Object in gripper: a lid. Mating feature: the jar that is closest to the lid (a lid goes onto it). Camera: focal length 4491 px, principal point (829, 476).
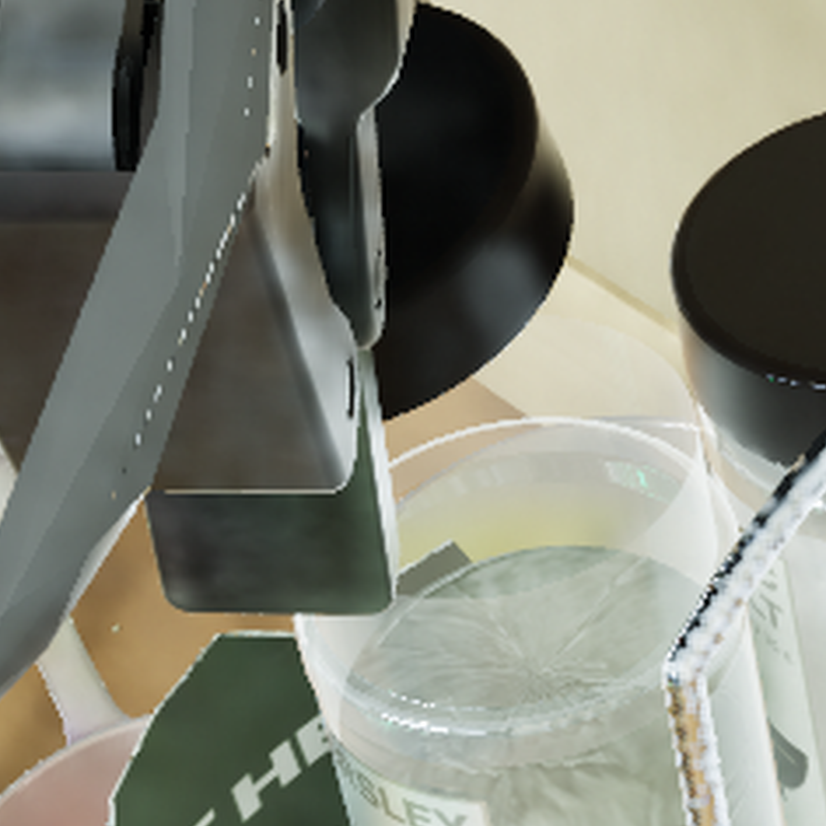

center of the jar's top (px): (513, 562)
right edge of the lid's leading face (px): (571, 181)
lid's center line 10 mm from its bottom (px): (310, 185)
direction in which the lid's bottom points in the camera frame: [0.24, 0.63, 0.74]
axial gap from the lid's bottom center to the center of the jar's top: 33 mm
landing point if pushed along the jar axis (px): (407, 517)
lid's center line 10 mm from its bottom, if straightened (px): (324, 174)

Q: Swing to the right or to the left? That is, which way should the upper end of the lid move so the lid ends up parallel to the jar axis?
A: right

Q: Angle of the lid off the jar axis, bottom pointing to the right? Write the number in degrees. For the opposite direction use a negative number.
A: 8.5

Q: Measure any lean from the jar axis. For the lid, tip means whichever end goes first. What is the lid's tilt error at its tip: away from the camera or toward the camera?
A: The tip is off by 5.0° away from the camera.

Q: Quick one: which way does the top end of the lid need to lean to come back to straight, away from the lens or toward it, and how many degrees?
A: Away from the lens, 5.0°

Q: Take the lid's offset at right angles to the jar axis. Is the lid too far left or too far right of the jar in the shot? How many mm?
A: Left, 9 mm

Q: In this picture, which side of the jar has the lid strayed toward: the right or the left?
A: It has strayed toward the left.

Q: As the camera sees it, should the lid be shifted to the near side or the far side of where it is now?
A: the near side

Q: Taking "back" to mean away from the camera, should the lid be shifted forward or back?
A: forward
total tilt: 9.8 degrees
